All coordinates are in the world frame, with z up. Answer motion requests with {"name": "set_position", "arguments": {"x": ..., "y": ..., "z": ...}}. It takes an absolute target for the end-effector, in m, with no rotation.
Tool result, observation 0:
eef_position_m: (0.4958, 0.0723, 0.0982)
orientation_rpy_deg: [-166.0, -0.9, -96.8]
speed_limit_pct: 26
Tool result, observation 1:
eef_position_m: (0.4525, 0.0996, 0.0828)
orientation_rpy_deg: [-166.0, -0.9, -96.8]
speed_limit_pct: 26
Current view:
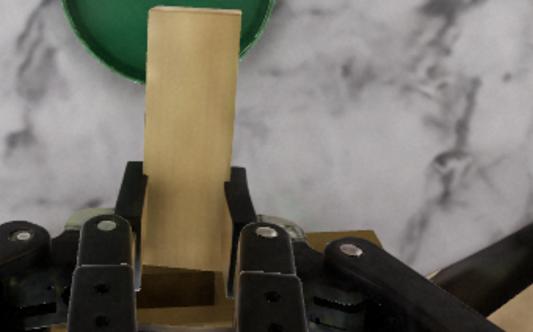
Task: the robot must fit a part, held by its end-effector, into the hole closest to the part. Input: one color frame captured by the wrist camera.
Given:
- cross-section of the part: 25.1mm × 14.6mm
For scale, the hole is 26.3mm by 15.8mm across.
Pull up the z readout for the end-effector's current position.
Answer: 0.0828 m
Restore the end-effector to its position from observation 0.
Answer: {"name": "set_position", "arguments": {"x": 0.4958, "y": 0.0723, "z": 0.0982}}
